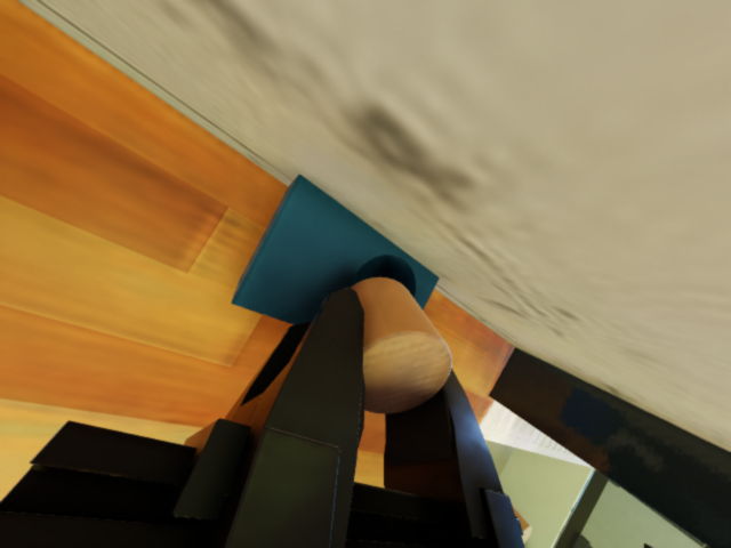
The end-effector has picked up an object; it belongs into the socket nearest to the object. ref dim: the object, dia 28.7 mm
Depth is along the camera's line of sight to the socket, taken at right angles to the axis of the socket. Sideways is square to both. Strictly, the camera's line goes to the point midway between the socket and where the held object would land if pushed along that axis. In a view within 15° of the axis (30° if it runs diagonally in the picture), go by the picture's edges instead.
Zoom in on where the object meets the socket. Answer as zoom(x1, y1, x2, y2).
zoom(270, 190, 490, 410)
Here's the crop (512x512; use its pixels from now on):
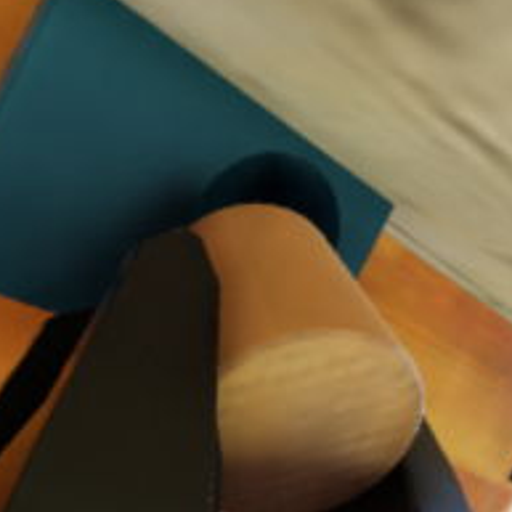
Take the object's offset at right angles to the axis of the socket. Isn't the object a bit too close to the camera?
Yes
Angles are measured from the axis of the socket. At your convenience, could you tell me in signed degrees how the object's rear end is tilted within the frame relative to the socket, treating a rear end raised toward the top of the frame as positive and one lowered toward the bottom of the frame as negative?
-18°
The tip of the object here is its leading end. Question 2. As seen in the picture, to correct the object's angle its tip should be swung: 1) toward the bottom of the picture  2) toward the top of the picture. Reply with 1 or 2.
1
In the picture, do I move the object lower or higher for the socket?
Move it higher in the picture.
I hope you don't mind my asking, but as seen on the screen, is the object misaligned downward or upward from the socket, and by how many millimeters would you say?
Downward, 8.2 mm
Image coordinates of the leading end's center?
x=245, y=284
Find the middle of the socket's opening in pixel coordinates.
x=267, y=238
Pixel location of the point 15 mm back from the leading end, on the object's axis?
x=270, y=349
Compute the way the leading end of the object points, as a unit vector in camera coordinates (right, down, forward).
[-0.18, -0.42, 0.89]
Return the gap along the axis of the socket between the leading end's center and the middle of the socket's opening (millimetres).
5.4
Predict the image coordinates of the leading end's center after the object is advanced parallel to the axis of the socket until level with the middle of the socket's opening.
x=230, y=272
